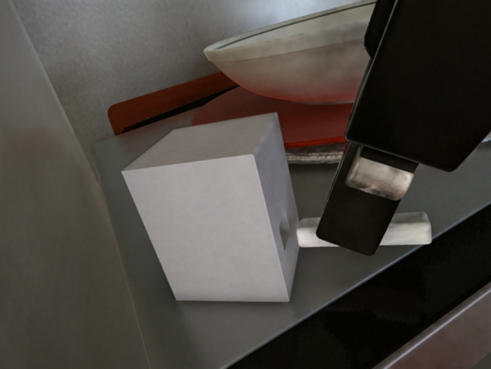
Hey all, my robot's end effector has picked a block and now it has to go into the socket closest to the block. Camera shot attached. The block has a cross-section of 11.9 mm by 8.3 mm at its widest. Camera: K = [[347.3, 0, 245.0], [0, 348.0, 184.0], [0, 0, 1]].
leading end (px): (299, 232)
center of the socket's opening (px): (284, 228)
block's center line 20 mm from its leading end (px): (350, 230)
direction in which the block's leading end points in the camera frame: [-0.93, 0.09, 0.35]
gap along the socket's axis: 5.1 mm
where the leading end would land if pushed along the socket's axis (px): (287, 233)
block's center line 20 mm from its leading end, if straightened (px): (350, 229)

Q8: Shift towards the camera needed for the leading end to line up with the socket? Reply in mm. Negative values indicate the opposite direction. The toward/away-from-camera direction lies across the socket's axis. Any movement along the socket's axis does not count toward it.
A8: 3.5

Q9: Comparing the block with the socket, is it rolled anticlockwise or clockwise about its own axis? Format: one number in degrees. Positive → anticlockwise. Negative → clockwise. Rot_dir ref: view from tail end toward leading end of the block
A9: -10

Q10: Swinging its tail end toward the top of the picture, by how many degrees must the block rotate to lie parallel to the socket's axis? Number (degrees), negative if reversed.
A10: 1

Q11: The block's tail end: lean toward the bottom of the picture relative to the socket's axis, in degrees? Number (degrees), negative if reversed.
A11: 1

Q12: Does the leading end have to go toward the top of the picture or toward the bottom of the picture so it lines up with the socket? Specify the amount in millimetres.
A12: 1.9 mm up

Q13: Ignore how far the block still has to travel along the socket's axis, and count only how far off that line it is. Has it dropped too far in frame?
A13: Yes

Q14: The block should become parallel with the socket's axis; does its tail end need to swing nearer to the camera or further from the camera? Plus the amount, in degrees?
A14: 2° further

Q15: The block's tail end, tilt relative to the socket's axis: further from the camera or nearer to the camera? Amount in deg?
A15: 2° nearer

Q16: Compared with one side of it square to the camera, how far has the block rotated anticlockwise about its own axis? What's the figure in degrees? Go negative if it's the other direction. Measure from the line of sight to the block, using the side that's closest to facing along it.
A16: 25
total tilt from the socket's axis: 2°
